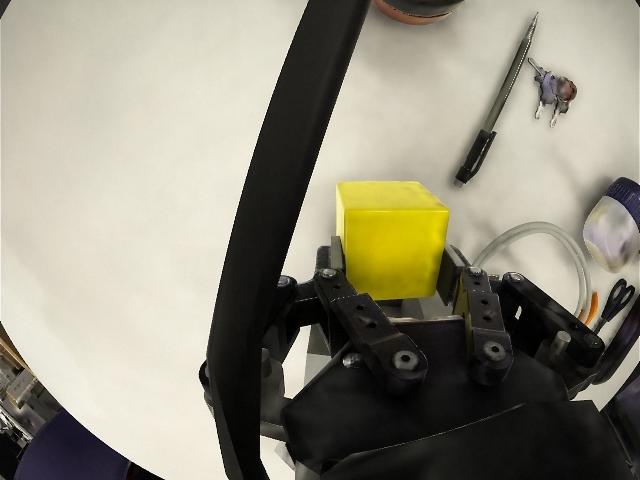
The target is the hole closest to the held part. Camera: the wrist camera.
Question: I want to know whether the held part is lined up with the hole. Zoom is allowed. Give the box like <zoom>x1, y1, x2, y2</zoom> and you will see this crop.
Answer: <zoom>270, 140, 490, 360</zoom>
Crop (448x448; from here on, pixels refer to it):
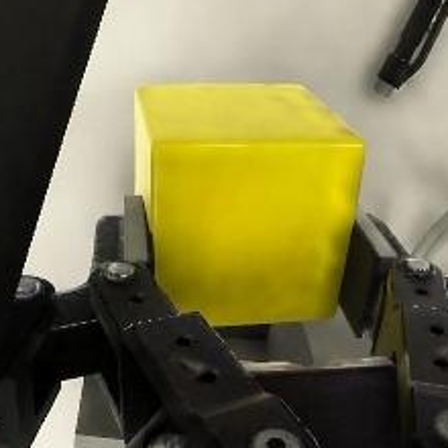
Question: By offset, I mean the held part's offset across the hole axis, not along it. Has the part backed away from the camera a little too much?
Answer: No
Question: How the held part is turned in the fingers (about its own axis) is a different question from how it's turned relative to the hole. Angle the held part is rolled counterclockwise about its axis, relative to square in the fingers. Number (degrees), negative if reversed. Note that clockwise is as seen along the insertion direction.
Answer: +3.2
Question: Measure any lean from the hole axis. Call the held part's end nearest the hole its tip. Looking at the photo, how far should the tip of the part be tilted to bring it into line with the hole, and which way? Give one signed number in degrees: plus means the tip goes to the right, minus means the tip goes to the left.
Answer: -6.1°
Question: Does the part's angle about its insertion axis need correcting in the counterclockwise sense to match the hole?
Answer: No.
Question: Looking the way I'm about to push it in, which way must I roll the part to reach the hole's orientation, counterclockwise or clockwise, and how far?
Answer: Clockwise, 5.8°.
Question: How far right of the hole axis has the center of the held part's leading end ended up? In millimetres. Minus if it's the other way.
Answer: +1
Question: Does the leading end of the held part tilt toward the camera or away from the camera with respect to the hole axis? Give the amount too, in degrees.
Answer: away, 2.4°
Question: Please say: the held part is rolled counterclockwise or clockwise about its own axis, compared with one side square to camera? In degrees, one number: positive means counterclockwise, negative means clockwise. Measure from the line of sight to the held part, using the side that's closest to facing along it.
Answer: +14.4
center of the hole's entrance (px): (218, 306)
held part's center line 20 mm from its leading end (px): (233, 213)
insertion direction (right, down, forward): [-0.09, 0.90, 0.43]
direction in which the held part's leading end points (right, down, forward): [0.02, 0.90, 0.44]
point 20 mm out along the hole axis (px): (231, 248)
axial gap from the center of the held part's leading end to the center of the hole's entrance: 13 mm
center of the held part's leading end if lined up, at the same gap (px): (226, 269)
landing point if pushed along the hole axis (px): (219, 313)
